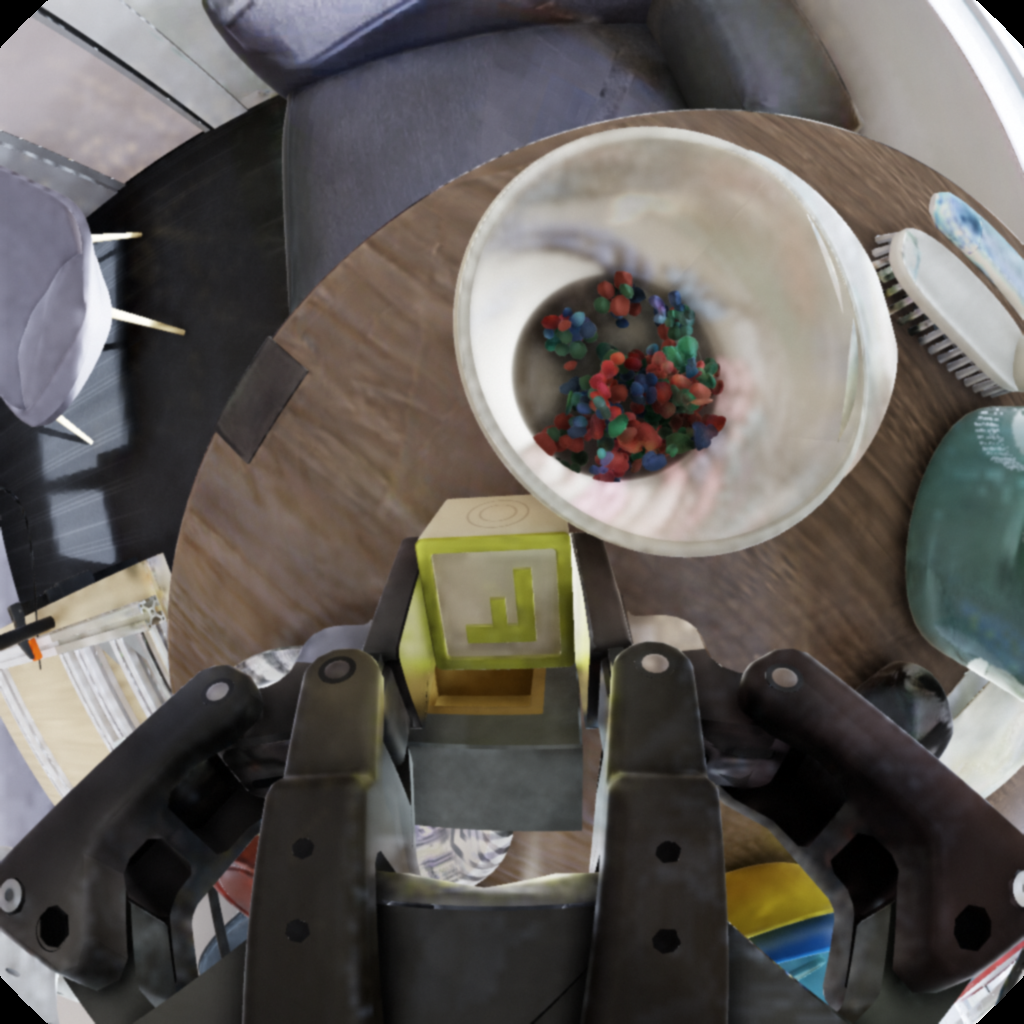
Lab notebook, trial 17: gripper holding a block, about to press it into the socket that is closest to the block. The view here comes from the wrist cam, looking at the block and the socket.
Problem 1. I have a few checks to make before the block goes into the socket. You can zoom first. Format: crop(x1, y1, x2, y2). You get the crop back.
crop(340, 360, 730, 750)
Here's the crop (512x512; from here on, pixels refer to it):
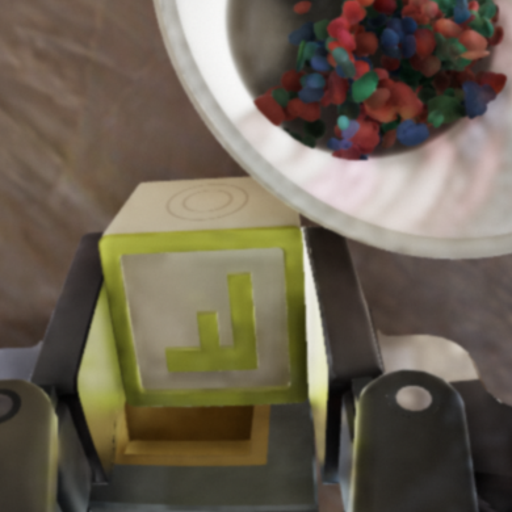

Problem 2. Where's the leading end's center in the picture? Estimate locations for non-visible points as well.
(222, 356)

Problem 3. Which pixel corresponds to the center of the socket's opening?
(174, 408)

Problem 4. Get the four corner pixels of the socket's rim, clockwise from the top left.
(119, 372), (258, 370), (248, 455), (74, 451)

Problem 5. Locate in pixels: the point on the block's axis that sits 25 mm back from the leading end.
(211, 223)

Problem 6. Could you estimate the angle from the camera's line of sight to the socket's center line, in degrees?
61.3 deg

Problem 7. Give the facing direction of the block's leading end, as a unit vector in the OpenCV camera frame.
[0.07, 0.96, 0.28]

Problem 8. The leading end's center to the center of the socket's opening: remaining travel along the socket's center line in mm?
11 mm

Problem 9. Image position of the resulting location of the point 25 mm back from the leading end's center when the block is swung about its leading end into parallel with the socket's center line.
(211, 219)

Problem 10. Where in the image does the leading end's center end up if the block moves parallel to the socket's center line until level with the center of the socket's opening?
(227, 412)

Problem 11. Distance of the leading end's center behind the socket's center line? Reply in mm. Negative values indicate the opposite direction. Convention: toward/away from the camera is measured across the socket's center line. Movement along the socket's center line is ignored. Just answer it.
-3

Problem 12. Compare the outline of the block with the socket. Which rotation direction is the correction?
Clockwise

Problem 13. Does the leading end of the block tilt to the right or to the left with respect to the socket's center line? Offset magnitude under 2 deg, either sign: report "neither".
neither

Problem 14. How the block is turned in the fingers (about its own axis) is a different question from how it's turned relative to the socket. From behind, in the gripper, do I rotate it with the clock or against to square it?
against

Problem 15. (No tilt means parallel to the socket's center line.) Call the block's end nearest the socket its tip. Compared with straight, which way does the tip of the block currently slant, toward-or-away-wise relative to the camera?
Away from the camera

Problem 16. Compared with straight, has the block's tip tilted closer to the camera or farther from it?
Farther from the camera.
